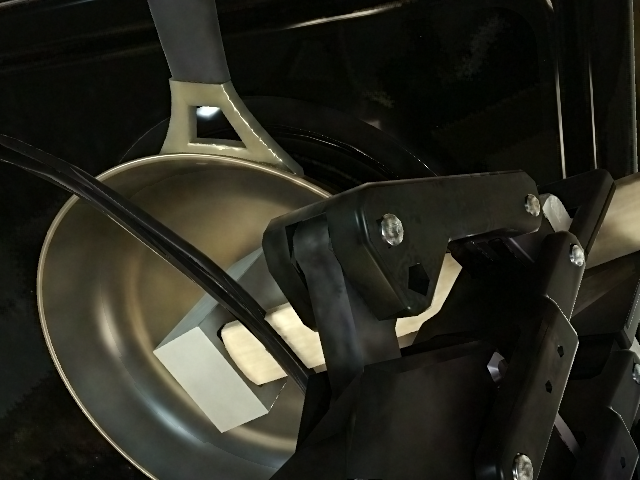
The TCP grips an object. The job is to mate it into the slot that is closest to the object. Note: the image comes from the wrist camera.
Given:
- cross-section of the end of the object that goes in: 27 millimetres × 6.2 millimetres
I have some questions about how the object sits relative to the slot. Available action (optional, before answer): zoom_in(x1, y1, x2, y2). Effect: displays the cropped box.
zoom_in(180, 290, 340, 450)
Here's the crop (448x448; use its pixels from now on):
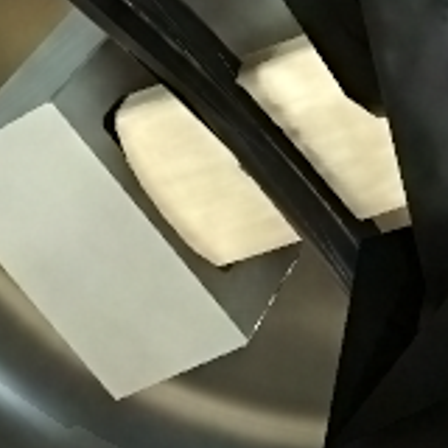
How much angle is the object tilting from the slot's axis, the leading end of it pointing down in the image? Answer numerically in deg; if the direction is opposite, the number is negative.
-6
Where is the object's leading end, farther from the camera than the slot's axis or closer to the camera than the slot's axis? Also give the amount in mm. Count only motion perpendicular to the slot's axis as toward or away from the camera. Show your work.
Leading end at [155, 187], slot at [174, 184]
Gap along the axis ≈ 0.6 mm
Pushed straight in, it lands at [152, 188]
Its miss has a component of 21.9 px closer to the camera
Scale that way ≈ 4.85 px/mm
Offset = 21.9 / 4.85 = 4.5 mm
Answer: 4.5 mm closer
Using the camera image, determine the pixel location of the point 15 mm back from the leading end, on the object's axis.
[237, 157]
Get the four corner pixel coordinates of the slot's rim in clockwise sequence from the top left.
[124, 90], [247, 242], [225, 277], [97, 123]
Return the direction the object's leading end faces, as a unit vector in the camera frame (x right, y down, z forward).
[-0.80, 0.35, 0.48]
